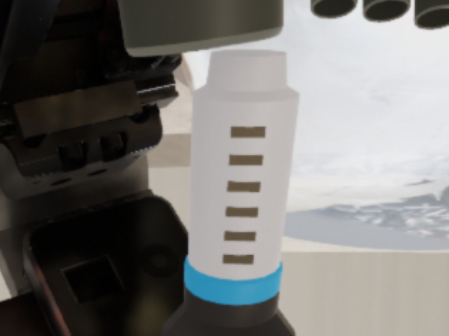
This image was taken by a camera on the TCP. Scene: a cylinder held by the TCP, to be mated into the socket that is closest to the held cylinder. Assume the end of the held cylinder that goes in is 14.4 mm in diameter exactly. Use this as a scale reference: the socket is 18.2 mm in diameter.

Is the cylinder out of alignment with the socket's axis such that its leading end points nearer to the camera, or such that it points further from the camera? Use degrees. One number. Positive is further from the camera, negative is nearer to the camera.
-1

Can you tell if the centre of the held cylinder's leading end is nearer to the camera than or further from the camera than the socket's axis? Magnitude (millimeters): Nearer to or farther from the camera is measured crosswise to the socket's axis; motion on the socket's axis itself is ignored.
Hard to tell from this view: probably between 6.0 mm nearer and 5.0 mm further. A closer look or another angle would help.

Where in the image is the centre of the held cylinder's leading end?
(248, 52)

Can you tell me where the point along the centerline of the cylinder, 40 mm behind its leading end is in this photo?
(229, 313)

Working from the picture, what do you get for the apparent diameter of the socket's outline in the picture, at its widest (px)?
140 px

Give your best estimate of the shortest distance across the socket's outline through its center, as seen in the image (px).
9 px

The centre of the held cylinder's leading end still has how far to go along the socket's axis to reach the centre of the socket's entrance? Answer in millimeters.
1.8 mm

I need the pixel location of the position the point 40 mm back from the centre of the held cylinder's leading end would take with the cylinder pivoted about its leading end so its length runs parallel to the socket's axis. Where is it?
(262, 315)

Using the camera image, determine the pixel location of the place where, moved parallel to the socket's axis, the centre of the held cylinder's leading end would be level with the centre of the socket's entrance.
(247, 37)

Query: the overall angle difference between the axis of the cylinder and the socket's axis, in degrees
8 degrees
